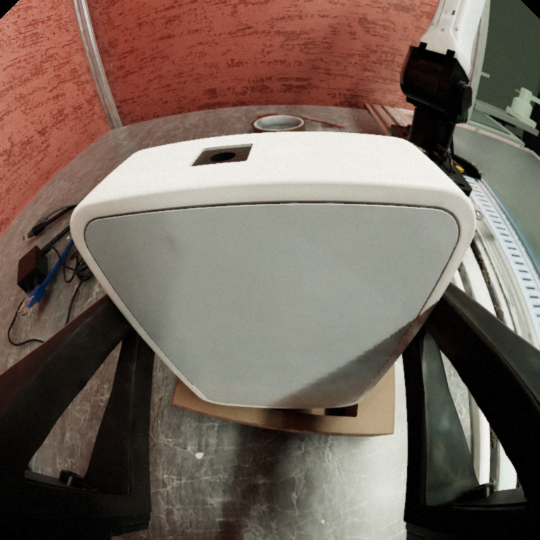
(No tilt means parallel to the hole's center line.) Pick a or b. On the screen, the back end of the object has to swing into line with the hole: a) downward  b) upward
a

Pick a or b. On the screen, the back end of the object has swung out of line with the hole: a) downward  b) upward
b

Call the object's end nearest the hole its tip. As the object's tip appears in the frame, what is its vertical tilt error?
Tip tilted down

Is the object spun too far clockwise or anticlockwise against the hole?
anticlockwise

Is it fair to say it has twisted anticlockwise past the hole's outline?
Yes

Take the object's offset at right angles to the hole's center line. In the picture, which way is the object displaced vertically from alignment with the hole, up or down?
Down
